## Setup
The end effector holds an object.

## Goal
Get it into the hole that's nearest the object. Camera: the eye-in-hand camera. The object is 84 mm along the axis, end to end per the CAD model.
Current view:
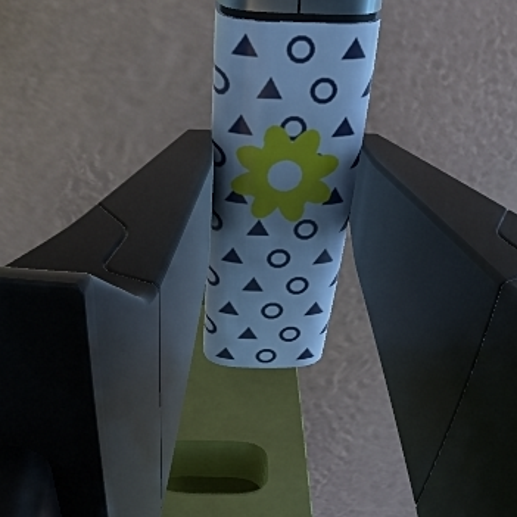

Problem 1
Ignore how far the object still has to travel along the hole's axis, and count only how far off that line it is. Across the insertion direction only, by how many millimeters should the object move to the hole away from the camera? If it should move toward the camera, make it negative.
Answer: -12.6 mm
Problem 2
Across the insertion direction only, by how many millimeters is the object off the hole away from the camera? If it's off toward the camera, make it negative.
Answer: +12.6 mm
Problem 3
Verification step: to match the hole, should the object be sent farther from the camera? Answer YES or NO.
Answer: NO
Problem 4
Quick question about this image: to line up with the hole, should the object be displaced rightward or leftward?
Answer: It should be displaced leftward.
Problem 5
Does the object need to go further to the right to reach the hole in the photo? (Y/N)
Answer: N
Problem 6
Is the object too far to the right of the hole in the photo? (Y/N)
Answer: Y
